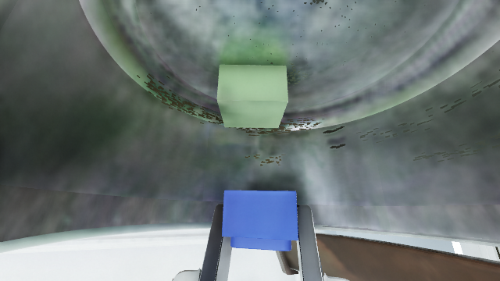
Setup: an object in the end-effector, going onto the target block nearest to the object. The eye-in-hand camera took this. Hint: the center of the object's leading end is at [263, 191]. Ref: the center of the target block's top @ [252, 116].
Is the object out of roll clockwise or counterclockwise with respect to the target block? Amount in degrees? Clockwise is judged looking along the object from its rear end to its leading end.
counterclockwise, 11°

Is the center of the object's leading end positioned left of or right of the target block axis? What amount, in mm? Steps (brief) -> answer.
Leading end at [263, 191], target block at [252, 116]
Gap along the axis ≈ 36.6 mm
Pushed straight on, it lands at [262, 125]
Its miss has a component of 10.2 px right
Scale that way ≈ 1.85 px/mm
Offset = 10.2 / 1.85 = 5.5 mm
=> right, 5.5 mm

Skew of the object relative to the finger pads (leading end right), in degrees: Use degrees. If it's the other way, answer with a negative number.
+1

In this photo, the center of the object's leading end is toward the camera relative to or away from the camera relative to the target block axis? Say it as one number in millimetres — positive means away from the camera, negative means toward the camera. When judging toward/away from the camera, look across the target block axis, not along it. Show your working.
Leading end at [263, 191], target block at [252, 116]
Gap along the axis ≈ 36.6 mm
Pushed straight on, it lands at [262, 125]
Its miss has a component of 9.2 px away from the camera
Scale that way ≈ 0.78 px/mm
Offset = 9.2 / 0.78 = 11.8 mm
=> +11.8

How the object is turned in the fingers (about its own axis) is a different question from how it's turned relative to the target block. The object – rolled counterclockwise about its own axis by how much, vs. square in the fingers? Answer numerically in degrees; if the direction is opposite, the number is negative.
+2

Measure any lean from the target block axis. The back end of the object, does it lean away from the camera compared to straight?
Yes

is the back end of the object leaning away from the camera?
yes

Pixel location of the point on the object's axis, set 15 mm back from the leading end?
[263, 223]

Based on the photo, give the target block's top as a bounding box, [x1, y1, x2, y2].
[216, 99, 289, 128]

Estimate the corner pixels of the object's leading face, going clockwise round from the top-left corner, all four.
[224, 190], [296, 190], [294, 193], [239, 192]

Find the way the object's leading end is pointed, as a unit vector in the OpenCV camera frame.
[0.02, -0.96, 0.28]

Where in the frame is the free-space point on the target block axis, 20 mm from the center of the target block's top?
[251, 154]

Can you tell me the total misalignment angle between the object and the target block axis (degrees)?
3°
